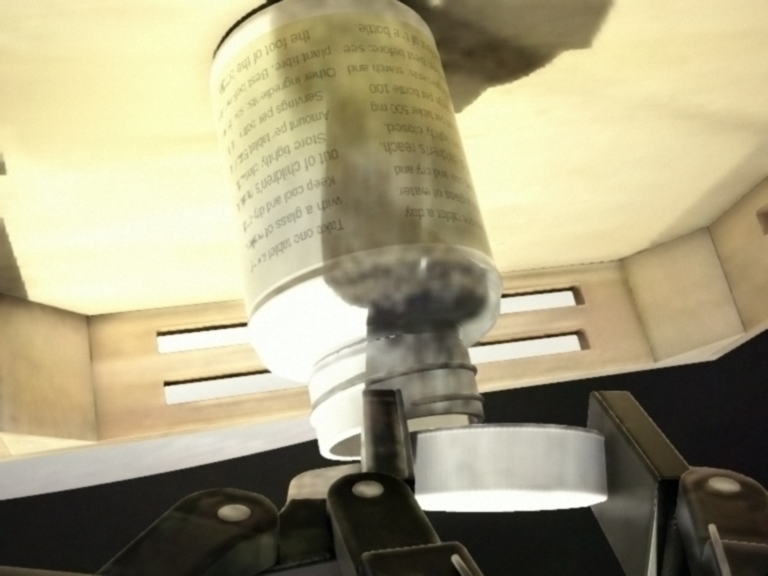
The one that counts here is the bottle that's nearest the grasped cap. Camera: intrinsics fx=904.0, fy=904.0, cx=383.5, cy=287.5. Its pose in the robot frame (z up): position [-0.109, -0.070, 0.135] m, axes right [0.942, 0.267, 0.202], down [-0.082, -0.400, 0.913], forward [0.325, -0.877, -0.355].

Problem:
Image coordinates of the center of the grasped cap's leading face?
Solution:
[495, 440]

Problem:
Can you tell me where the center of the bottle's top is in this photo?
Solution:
[403, 437]

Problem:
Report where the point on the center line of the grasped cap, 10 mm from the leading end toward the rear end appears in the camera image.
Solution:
[498, 495]

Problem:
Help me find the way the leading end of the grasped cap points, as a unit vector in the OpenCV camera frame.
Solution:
[-0.01, -0.95, 0.31]

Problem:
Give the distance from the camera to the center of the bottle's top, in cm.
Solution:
19.0 cm

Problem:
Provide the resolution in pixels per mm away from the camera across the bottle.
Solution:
1.0

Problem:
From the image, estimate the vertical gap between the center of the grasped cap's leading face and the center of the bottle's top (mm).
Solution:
7.9 mm

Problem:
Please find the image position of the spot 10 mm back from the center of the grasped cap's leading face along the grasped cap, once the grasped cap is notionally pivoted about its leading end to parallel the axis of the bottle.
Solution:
[509, 494]

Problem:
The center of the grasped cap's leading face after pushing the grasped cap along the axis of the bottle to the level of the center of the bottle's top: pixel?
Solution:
[485, 400]

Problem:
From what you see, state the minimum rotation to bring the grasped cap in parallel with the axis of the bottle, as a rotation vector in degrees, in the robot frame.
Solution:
[-6, 10, 0]

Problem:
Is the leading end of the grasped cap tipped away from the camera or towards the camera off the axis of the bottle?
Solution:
Towards

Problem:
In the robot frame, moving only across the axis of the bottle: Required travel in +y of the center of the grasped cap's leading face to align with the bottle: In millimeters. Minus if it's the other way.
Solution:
-22.4

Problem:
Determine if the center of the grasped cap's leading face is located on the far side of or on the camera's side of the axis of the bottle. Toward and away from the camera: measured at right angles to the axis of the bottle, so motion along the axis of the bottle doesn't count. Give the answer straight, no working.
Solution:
Camera's side

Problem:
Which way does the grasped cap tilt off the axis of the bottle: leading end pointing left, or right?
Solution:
Right

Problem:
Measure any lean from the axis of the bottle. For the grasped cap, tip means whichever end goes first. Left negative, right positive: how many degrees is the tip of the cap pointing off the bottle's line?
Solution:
12°

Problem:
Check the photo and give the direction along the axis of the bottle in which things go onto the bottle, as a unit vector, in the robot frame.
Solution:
[0.00, 0.00, -1.00]
